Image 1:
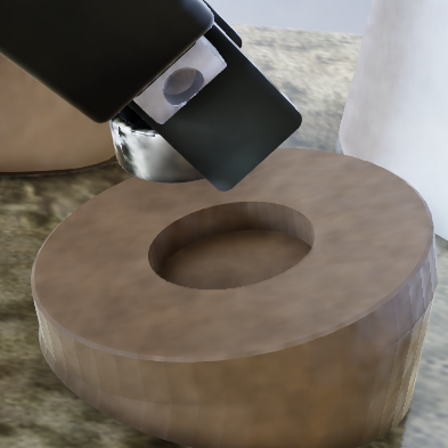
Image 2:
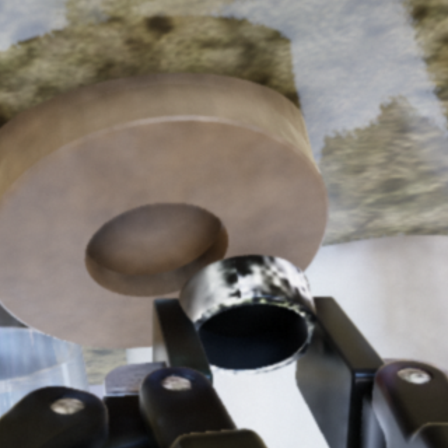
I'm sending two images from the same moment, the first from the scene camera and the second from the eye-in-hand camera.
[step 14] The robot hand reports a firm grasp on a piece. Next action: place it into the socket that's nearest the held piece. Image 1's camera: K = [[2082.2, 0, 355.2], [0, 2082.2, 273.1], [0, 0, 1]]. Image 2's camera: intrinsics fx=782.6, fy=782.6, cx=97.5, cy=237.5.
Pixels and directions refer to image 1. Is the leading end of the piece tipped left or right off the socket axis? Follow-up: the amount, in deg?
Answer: 0.0 degrees

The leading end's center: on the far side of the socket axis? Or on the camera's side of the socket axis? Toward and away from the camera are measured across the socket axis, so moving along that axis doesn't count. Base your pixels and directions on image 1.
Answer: far side

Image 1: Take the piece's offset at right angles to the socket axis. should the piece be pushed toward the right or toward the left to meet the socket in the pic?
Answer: toward the right

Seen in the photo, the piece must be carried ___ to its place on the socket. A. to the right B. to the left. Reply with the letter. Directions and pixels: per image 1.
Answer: A
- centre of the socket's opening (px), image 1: (231, 244)
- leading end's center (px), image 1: (185, 143)
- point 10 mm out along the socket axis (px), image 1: (223, 200)
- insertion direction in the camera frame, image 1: [0.12, 0.85, 0.52]
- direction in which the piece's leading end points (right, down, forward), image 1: [0.10, 0.79, 0.60]
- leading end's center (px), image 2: (243, 296)
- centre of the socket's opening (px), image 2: (156, 252)
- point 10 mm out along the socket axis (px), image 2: (164, 287)
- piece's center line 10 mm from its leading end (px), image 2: (250, 334)
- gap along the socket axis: 1.6 cm
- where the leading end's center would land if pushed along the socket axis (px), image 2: (226, 241)
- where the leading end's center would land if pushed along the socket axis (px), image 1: (198, 211)

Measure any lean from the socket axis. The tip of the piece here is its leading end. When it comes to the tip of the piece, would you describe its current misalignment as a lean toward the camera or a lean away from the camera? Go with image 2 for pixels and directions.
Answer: Away

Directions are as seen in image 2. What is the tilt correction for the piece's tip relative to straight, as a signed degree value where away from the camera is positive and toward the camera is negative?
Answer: -2.5°
